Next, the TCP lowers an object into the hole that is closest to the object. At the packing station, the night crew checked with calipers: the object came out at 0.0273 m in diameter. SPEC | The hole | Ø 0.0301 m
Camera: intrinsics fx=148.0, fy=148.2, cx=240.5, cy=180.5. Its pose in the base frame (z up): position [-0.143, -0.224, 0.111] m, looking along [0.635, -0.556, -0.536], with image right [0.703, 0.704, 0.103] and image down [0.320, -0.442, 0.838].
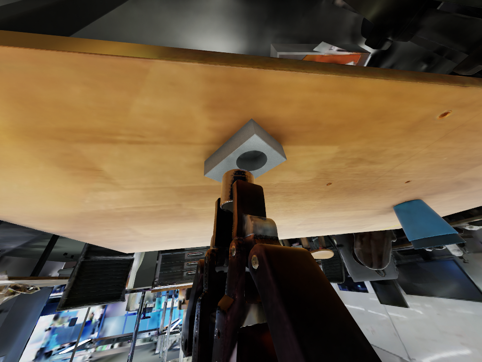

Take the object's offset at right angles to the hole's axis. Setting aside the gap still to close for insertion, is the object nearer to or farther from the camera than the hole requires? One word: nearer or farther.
nearer
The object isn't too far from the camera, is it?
No, it isn't.
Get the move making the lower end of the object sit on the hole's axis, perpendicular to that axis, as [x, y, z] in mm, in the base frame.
[14.3, 6.6, 0.0]
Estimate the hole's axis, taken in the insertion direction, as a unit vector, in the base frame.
[0.00, 0.00, -1.00]
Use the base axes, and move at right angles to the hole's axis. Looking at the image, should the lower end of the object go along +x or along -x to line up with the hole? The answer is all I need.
+x
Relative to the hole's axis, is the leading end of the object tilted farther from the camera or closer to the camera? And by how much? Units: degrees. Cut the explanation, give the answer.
0.2° closer
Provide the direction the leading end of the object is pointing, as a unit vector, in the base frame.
[0.06, 0.08, -1.00]
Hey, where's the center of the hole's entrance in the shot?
(251, 161)
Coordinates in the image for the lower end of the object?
(238, 177)
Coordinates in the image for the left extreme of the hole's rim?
(236, 164)
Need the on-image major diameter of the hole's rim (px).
31
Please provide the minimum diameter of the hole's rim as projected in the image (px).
20
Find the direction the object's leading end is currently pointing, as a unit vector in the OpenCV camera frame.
[0.00, -0.85, 0.53]
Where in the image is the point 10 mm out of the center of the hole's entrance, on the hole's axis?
(253, 169)
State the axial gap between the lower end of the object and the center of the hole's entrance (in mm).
20.2
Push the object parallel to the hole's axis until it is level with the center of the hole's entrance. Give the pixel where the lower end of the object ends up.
(236, 159)
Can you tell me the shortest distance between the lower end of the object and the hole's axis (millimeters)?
15.8
